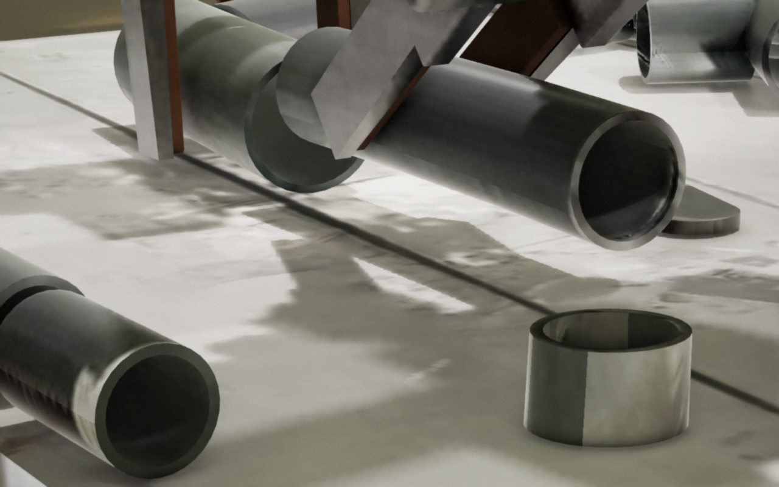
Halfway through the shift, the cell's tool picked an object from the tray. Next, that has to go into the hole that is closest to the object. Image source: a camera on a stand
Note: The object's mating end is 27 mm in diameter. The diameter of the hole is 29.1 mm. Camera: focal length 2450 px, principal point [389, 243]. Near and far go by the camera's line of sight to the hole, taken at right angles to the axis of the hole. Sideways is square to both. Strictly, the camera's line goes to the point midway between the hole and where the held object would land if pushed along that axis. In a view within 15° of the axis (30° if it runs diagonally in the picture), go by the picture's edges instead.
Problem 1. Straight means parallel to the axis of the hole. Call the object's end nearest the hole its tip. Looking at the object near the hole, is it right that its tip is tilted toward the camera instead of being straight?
Yes
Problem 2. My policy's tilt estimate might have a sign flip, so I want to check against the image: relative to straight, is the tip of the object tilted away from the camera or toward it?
The tip is tilted toward the camera.
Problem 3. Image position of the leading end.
[328, 85]
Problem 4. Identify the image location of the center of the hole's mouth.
[311, 122]
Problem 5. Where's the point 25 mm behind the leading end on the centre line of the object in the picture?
[383, 103]
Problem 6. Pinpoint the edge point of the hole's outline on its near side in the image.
[257, 95]
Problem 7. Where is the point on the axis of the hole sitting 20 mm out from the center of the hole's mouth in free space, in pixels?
[343, 139]
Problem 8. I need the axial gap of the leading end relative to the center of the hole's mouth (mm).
3 mm
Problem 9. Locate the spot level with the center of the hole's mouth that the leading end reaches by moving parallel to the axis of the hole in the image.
[323, 83]
